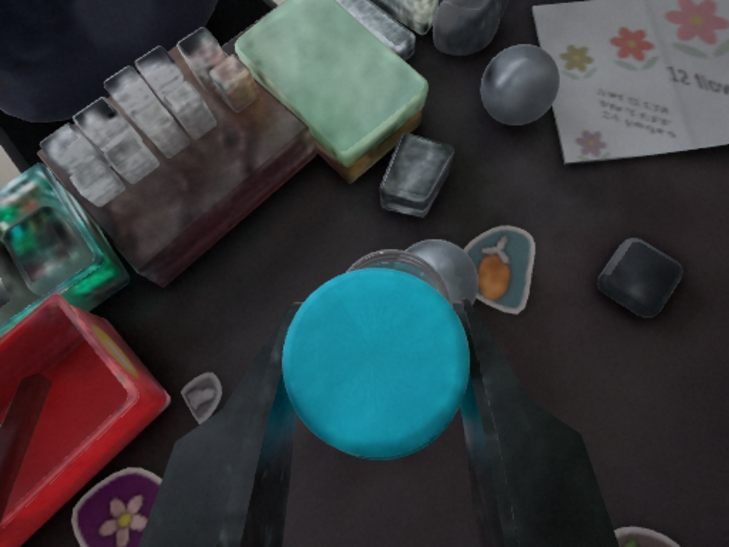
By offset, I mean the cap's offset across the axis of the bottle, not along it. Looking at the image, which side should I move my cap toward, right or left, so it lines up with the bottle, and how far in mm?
Right, 2.3 mm

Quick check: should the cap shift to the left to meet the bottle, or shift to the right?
It should shift to the right.

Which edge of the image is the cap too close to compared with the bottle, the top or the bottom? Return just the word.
bottom

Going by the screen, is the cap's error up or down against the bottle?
The error is down on the screen.
